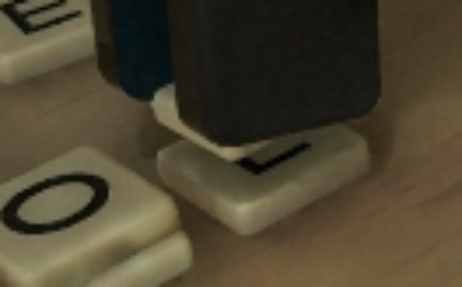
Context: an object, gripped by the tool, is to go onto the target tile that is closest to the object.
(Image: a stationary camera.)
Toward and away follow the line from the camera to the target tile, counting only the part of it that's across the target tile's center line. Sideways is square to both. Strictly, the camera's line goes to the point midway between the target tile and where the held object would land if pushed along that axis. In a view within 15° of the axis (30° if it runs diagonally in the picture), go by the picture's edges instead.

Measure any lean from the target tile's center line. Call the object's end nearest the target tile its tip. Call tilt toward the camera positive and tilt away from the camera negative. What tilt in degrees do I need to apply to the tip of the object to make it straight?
-5°
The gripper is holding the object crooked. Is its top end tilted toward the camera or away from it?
away
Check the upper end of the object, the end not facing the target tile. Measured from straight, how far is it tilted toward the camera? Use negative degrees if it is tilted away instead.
-5°
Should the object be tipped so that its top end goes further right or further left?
right
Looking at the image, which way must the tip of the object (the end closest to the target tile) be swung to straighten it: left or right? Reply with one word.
left
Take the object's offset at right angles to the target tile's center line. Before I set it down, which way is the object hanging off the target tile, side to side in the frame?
Right
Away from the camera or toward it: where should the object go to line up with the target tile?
Away from it
